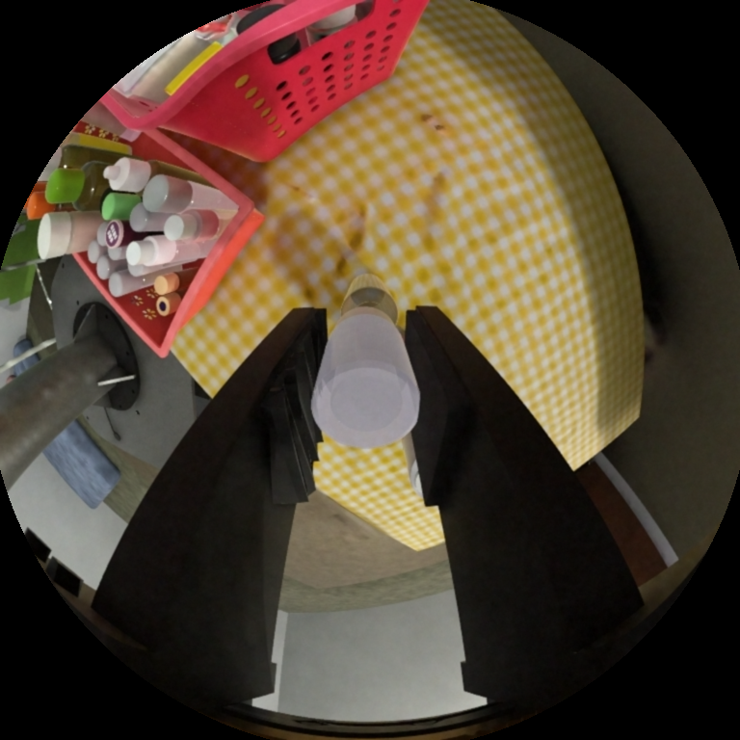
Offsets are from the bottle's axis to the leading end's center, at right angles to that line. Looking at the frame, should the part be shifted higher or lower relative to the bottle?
Lower
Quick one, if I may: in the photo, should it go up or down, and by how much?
Down, 3 mm
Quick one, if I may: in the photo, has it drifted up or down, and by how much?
Up, 3 mm
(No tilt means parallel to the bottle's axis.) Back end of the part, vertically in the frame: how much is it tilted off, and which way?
2°, down
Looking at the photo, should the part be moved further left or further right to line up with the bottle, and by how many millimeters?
Further right, 2 mm
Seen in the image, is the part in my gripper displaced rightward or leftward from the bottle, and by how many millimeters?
Leftward, 2 mm
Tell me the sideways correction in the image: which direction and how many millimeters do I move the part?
Right, 2 mm
